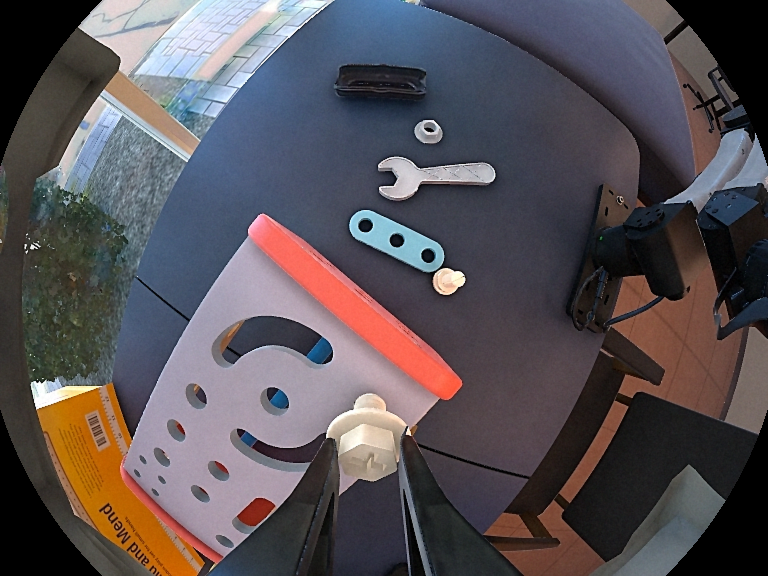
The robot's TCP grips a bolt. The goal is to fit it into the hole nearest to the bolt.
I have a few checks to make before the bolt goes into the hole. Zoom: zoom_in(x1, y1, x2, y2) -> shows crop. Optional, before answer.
zoom_in(270, 350, 430, 510)
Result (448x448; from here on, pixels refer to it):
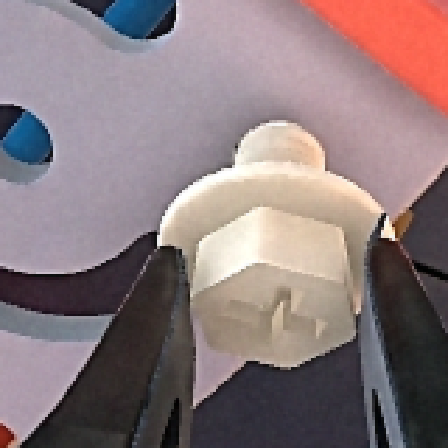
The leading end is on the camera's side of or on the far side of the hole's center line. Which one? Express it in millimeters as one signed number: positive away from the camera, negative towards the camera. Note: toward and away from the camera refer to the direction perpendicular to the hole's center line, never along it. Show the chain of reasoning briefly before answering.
Leading end at (278, 149), hole at (277, 164)
Gap along the axis ≈ 2.0 mm
Pushed straight in, it lands at (278, 145)
Its miss has a component of 19.8 px towards the camera
Scale that way ≈ 5.3 px/mm
Offset = 19.8 / 5.3 = 3.7 mm
Final answer: -3.7
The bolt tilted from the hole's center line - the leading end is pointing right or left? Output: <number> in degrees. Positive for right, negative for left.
-1
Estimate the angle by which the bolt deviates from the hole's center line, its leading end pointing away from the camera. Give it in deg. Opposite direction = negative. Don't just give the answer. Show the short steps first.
Leading end at (278, 149)
30 mm back along its center line: (273, 276)
If it were straight, that would be at (271, 233)
The difference has a component of 46.4 px away from the camera
At about 6.24 px/mm, that's 46.4 / 6.24 = 7.4 mm
Its rear end leans asin(7.4 / 30) = 14° that way, so its leading end points towards the camera
Final answer: -14
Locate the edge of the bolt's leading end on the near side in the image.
(280, 118)
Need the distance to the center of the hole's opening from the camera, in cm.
13.6 cm
